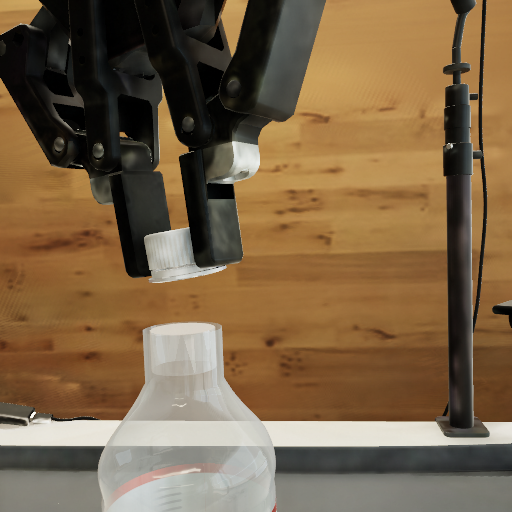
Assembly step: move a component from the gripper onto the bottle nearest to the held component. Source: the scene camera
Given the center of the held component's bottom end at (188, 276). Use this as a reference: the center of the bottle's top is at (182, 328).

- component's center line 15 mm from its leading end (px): (180, 233)
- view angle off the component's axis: 86.2°
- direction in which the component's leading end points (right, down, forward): [0.17, 0.98, 0.05]
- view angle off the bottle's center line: 79.9°
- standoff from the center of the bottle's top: 17.4 mm
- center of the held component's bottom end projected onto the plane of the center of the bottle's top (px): (190, 325)
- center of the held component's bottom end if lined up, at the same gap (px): (180, 277)

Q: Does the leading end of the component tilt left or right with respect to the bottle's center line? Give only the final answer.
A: right

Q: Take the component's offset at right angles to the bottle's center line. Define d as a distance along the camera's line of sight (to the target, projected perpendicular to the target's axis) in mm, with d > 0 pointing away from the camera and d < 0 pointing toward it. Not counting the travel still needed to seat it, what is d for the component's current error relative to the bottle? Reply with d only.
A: 4.7

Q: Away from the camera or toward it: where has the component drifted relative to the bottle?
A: Away from it
